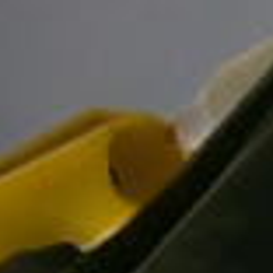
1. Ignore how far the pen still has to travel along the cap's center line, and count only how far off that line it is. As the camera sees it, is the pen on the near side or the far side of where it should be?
the near side
